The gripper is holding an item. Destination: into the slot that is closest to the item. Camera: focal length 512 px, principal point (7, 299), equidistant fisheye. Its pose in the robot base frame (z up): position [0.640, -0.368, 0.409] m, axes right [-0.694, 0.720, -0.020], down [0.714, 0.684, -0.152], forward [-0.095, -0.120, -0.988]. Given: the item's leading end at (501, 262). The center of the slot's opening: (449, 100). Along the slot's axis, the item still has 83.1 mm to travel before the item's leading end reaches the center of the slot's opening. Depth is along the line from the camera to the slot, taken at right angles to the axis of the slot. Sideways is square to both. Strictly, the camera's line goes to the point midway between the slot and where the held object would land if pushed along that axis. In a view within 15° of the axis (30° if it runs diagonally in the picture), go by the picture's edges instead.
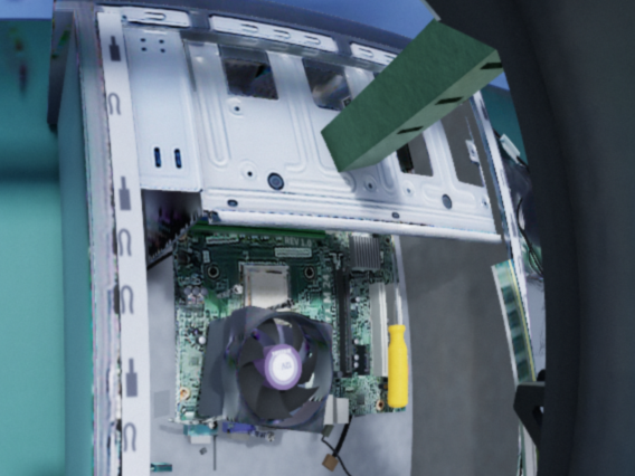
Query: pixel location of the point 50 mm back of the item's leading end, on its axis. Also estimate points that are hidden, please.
(523, 362)
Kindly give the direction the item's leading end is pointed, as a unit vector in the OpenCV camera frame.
[-0.18, -0.96, 0.19]
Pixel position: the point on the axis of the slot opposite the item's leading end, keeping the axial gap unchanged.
(509, 259)
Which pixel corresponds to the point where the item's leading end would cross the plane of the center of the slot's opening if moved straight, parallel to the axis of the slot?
(442, 104)
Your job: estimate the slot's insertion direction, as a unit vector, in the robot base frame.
[-0.52, -0.85, 0.00]
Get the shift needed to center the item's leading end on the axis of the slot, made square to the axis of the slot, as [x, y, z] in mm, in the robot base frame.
[-1.6, 1.0, 3.9]
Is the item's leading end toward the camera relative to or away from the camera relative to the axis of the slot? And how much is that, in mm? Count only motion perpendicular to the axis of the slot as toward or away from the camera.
Can't tell exactly from this view: somewhere between 3.0 mm toward and 8.0 mm away. A closer look or another angle would help.
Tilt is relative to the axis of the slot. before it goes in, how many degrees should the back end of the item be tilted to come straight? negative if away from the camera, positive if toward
-5°
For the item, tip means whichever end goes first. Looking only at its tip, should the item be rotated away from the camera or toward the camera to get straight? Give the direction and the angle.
Toward the camera, 5°
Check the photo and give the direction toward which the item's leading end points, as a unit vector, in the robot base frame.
[-0.58, -0.81, -0.04]
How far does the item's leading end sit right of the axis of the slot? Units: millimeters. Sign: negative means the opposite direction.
-4.3
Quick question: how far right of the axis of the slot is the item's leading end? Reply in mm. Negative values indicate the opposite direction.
-4.3
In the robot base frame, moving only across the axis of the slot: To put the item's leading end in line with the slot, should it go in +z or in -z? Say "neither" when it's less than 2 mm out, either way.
+z
